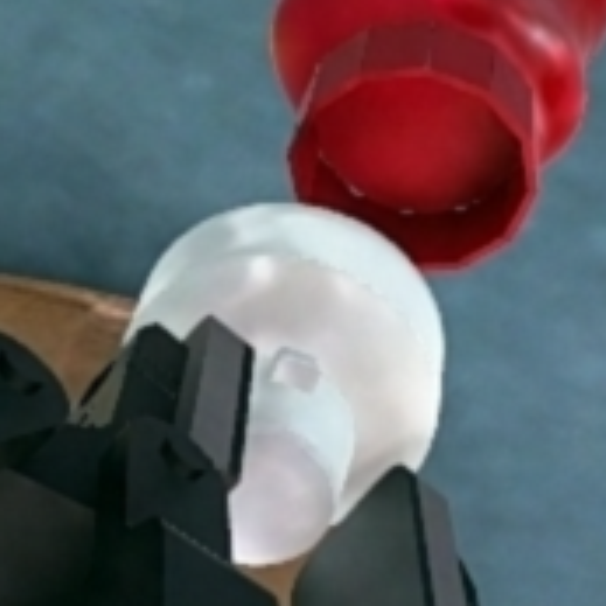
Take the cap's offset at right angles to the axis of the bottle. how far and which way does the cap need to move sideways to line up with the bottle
12.8 mm right

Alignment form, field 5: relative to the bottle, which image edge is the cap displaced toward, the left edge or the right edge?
Left edge

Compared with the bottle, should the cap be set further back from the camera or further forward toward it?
Further forward

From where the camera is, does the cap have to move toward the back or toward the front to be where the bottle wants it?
front

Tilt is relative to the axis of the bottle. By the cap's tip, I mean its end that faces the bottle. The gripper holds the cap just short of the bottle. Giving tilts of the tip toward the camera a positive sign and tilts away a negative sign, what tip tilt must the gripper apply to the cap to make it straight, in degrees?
+7.3°
